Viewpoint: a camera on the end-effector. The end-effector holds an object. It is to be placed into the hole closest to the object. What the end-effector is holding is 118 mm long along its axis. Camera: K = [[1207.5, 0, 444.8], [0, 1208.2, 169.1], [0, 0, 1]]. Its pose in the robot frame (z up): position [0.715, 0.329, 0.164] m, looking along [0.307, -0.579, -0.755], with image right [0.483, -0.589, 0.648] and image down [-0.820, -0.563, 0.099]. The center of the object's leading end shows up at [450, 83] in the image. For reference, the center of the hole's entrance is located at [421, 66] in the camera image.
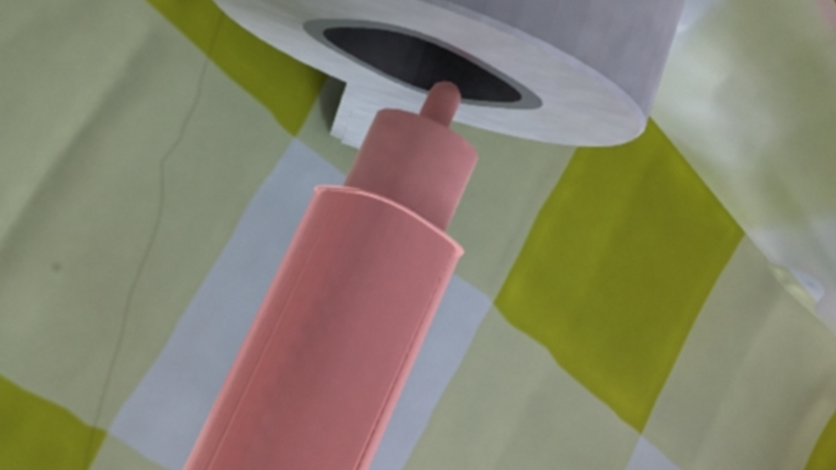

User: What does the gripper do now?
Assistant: Tilt the object's tail end 5° to the right and 8° further from the camera, pivoting on its leading end. Move the object 0.003 m to the left. Then slide it straight in.

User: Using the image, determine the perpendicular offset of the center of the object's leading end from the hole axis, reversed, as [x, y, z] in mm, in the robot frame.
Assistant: [-0.4, 1.5, -3.6]

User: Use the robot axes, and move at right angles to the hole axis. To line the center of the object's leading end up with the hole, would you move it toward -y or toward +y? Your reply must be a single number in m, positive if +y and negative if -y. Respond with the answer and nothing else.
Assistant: +0.002

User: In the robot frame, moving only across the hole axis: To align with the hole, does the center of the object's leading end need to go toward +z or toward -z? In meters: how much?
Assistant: -z, 0.004 m

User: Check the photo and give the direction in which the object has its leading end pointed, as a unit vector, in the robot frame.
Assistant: [0.99, 0.10, -0.05]

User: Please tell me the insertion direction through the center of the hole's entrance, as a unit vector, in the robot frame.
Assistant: [0.97, 0.25, 0.00]
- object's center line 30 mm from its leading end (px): [330, 349]
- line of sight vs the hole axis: 77°
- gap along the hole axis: 0.001 m
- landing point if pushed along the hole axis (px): [454, 73]
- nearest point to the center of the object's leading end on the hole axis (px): [418, 76]
